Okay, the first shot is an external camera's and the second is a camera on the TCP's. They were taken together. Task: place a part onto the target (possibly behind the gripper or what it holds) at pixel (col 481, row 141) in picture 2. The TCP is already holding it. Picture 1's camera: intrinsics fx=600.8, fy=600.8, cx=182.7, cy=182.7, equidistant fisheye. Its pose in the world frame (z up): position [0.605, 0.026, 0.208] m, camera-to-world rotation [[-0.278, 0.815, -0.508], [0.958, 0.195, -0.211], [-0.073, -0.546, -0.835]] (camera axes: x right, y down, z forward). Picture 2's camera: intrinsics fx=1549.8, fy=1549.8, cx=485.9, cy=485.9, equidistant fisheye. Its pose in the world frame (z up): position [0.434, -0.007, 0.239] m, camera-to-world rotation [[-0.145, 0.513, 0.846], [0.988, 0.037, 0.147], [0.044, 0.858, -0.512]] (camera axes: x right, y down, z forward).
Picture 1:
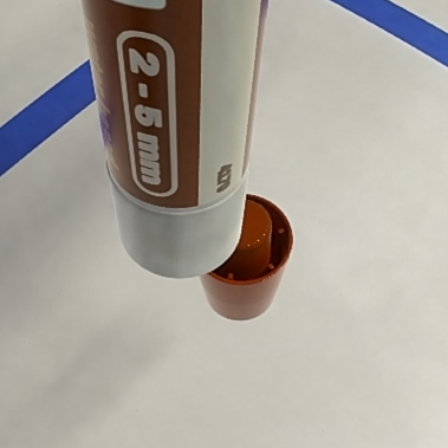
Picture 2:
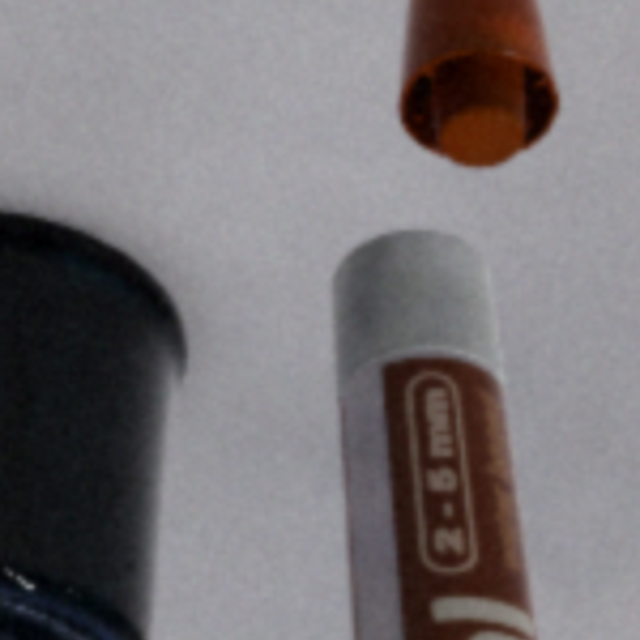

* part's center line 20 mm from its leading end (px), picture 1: (177, 133)
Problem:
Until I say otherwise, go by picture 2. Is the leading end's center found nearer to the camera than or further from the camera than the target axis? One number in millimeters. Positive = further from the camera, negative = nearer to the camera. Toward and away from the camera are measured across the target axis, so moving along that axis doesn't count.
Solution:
8.5
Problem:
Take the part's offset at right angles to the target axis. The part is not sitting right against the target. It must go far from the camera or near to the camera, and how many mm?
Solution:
Near to the camera, by 8.5 mm.
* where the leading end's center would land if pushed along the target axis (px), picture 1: (186, 263)
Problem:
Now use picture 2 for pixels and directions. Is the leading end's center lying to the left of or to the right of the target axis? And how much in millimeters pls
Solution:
8.3 mm left
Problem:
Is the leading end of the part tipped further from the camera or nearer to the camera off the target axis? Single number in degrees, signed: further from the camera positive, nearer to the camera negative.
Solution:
3
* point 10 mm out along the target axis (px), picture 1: (242, 190)
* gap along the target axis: 13.0 mm
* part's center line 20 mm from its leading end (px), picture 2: (424, 429)
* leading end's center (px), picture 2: (410, 283)
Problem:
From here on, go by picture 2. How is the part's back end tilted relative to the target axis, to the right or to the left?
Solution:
right
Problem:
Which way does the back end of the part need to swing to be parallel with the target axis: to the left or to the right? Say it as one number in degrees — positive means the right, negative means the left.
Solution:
-3
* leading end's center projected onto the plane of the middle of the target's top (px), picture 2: (408, 195)
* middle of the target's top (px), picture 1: (242, 222)
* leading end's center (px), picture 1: (179, 225)
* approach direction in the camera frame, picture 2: [-0.04, -0.86, 0.51]
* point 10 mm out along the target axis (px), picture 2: (485, 209)
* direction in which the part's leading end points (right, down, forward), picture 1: [0.01, 0.59, 0.81]
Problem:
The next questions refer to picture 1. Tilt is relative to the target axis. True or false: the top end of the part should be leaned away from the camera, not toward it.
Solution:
False
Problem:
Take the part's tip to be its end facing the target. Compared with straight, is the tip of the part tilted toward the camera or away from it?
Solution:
The tip is tilted 3° toward the camera.
